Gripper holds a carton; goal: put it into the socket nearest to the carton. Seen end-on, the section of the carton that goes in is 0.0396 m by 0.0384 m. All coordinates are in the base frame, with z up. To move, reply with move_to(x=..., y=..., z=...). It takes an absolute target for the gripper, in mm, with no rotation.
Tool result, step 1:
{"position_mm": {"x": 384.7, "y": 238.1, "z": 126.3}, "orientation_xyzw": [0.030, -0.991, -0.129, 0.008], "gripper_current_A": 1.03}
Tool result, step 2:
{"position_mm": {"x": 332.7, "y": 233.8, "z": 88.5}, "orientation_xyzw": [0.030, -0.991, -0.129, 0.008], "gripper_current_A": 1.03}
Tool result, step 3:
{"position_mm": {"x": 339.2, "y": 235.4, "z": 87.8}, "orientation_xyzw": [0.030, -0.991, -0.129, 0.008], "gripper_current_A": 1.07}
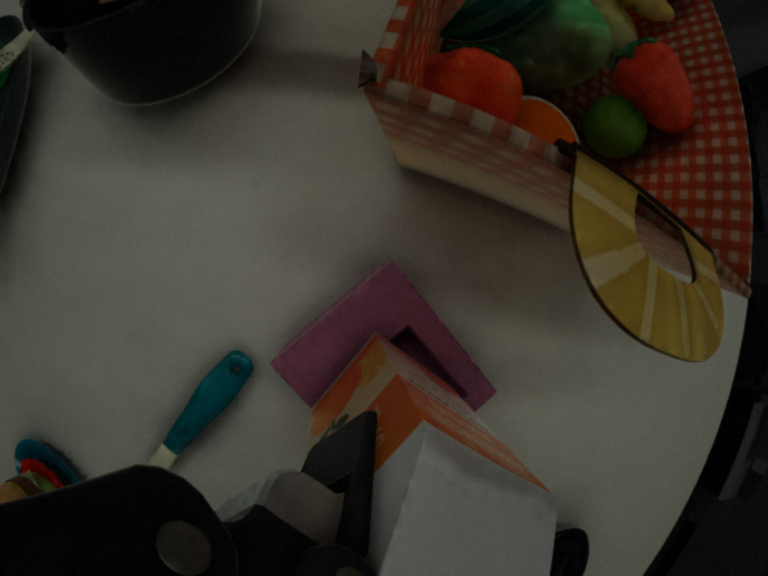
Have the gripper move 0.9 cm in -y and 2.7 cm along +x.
move_to(x=366.2, y=226.4, z=87.8)
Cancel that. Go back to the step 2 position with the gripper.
move_to(x=332.7, y=233.8, z=88.5)
